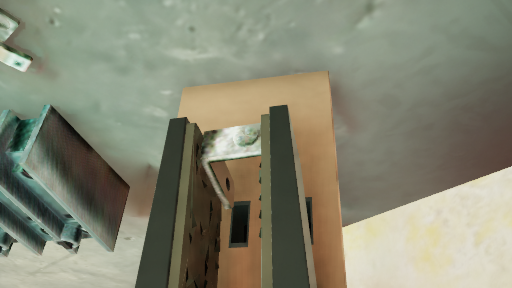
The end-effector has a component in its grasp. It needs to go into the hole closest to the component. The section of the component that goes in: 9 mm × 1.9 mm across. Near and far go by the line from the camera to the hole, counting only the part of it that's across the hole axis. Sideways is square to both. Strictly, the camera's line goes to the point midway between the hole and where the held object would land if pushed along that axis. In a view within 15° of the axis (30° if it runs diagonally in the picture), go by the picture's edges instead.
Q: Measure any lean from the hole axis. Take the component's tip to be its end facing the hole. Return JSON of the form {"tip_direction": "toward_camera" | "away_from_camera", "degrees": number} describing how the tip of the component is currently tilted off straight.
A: {"tip_direction": "toward_camera", "degrees": 7}
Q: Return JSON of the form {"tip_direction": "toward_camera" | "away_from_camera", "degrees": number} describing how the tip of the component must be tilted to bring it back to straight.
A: {"tip_direction": "away_from_camera", "degrees": 7}
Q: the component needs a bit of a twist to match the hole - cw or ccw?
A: cw
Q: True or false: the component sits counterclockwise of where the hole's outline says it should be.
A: True.
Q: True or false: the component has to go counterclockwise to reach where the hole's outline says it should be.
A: False.
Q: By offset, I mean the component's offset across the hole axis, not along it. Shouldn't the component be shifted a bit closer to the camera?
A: Yes
